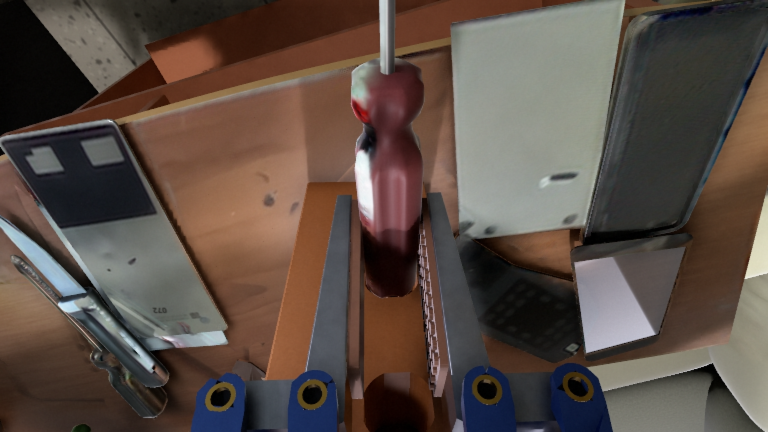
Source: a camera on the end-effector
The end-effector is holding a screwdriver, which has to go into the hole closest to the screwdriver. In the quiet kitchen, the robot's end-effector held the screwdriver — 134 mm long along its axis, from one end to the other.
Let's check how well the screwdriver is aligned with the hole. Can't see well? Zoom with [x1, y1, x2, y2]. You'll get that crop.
[190, 62, 560, 432]
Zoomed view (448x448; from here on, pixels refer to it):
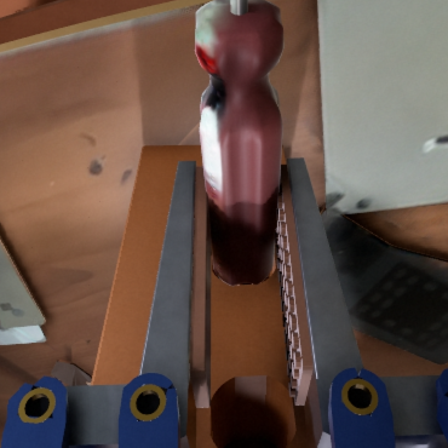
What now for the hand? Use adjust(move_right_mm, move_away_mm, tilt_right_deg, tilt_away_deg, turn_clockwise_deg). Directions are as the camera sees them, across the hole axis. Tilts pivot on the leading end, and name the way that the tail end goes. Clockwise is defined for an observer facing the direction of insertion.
adjust(0.2, 12.2, 1, 12, 0)
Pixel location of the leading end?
(243,261)
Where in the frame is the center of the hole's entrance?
(244,259)
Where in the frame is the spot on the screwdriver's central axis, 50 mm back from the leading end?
(242,141)
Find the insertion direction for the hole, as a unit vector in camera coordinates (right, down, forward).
[0.00, 0.80, 0.60]
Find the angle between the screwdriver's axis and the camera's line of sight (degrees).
33.2°
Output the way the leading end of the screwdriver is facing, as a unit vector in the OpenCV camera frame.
[0.02, 0.66, 0.75]
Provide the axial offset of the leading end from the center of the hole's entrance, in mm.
11.4 mm
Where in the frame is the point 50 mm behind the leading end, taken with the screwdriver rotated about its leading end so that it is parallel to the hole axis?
(245,115)
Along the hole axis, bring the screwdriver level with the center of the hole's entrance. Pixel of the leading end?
(243,287)
